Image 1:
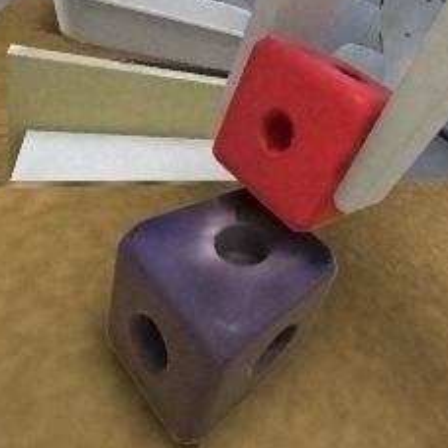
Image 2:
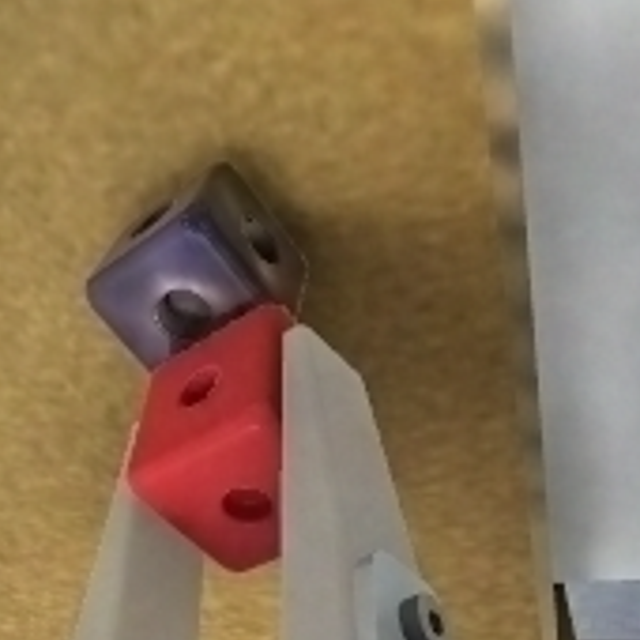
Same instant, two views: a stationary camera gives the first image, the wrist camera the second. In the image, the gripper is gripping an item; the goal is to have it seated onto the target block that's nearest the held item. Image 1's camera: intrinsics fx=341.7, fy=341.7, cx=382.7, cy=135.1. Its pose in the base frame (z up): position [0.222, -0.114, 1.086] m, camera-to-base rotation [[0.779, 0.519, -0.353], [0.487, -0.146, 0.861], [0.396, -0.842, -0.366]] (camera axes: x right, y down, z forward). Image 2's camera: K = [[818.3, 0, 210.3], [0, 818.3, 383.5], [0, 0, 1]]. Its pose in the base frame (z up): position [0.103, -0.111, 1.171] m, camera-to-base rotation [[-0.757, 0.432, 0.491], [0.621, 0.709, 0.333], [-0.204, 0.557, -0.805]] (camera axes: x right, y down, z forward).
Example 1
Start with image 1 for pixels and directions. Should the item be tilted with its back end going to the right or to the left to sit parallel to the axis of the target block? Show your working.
Leading end at (295, 184)
30 mm back along its center line: (344, 85)
If it were straight, that would be at (333, 84)
The difference has a component of 11.3 px to the right
At about 4.2 px/mm, that's 11.3 / 4.2 = 2.7 mm
Its back end leans asin(2.7 / 30) = 5° that way, so its leading end points to the left
So: left
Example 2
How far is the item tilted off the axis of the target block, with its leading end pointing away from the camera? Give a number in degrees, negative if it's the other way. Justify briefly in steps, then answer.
Leading end at (295, 184)
30 mm back along its center line: (344, 85)
If it were straight, that would be at (333, 84)
The difference has a component of 4.2 px further from the camera
At about 1.22 px/mm, that's 4.2 / 1.22 = 3.4 mm
Its back end leans asin(3.4 / 30) = 7° that way, so its leading end points nearer to the camera
So: -7
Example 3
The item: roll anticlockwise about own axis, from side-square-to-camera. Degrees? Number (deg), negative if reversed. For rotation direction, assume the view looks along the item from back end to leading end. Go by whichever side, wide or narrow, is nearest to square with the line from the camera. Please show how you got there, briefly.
Across its leading end, its midline runs from (256, 151) to (339, 221)
Square to the camera, that would run from (237, 158) to (349, 209)
So it's rolled about 32° clockwise
So: -32
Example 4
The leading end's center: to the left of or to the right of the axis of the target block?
right
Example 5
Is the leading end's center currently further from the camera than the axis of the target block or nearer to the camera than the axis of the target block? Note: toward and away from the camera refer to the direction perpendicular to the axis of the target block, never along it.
further
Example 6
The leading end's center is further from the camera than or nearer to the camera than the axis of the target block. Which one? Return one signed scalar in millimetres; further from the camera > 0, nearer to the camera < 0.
+19.4
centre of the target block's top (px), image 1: (244, 242)
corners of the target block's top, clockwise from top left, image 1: (119, 224), (256, 180), (344, 256), (224, 349)
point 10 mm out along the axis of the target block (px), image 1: (256, 207)
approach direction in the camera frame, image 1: [-0.40, 0.84, 0.37]
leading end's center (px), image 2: (259, 383)
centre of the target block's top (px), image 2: (182, 316)
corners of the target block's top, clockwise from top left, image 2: (75, 296), (192, 212), (293, 338), (175, 405)
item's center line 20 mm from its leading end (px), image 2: (252, 452)
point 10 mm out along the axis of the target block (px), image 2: (171, 341)
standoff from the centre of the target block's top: 4.7 mm
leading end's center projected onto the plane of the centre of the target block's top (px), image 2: (263, 370)
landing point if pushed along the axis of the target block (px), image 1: (289, 198)
